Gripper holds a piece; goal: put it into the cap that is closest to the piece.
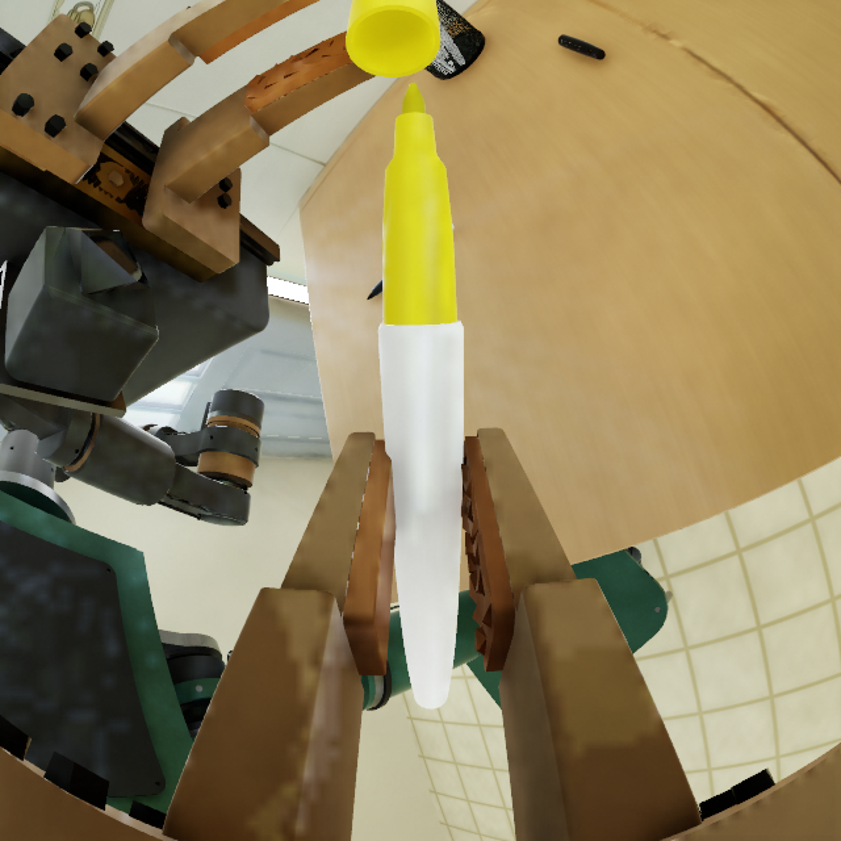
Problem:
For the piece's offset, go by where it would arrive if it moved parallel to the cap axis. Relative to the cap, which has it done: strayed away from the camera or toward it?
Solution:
away
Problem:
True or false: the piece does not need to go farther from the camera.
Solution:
True
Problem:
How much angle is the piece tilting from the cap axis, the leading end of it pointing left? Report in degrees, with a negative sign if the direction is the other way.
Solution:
0.3
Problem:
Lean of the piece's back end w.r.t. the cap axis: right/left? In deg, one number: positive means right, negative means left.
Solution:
0.3
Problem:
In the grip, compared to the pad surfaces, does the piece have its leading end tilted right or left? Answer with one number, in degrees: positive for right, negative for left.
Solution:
0.1
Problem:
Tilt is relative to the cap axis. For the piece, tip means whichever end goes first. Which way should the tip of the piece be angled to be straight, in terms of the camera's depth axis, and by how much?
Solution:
Away from the camera, 28.8°
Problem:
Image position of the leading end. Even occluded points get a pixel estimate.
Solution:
[412, 84]
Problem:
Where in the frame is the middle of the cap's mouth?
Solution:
[393, 42]
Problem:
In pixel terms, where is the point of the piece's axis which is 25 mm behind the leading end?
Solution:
[418, 244]
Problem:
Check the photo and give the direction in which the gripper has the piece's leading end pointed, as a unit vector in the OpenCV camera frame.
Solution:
[-0.03, -0.94, -0.33]
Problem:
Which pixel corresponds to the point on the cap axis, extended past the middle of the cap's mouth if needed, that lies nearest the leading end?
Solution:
[392, 53]
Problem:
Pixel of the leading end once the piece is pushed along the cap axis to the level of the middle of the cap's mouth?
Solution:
[412, 72]
